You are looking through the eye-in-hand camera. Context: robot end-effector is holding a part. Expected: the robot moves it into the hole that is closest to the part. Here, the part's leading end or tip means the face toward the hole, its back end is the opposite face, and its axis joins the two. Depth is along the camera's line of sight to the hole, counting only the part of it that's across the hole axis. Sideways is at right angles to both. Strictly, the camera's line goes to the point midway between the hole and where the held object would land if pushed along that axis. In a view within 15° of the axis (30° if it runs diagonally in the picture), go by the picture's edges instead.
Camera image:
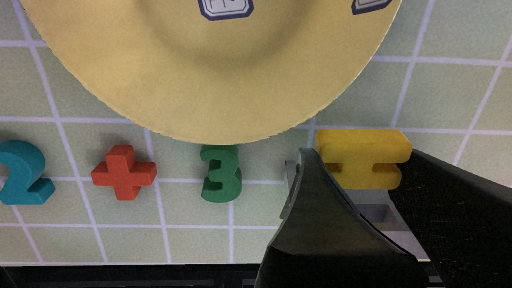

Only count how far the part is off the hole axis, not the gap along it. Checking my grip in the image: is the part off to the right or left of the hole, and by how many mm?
Left, 3.5 mm
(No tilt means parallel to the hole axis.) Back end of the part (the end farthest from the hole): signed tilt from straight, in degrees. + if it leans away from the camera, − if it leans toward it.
-4°
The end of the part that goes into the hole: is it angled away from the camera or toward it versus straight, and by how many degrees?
Away from the camera, 4°
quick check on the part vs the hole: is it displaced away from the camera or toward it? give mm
toward the camera, 2.6 mm
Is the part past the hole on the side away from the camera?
No
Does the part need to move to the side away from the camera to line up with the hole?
Yes
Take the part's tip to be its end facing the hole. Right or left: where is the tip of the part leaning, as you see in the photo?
left
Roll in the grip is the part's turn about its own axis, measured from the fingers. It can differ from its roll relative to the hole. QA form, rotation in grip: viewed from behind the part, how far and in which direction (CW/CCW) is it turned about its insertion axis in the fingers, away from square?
3° CW
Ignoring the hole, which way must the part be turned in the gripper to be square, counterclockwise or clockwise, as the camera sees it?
It must be turned counterclockwise in the gripper.
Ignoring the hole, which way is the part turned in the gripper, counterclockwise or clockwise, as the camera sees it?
It's turned clockwise in the gripper.
